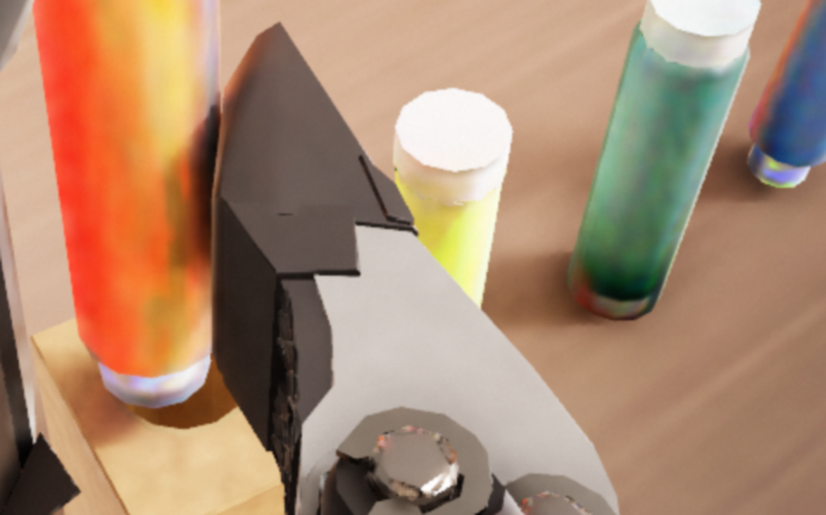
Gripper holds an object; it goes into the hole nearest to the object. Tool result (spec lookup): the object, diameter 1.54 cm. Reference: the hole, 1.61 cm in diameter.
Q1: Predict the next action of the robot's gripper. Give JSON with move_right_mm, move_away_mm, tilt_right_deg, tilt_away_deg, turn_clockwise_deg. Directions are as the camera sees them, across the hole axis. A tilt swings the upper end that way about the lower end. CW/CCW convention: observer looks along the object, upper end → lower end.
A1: {"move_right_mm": 3.1, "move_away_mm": 3.1, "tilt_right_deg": 0, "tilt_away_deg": -5, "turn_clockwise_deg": 0}
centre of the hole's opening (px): [182, 368]
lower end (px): [154, 364]
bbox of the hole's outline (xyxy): [113, 312, 252, 428]
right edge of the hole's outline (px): [253, 364]
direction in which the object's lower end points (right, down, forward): [-0.01, 0.67, 0.74]
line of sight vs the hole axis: 34°
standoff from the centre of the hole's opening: 5.7 mm
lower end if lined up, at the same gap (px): [181, 339]
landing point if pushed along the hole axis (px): [156, 392]
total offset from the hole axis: 4.4 mm
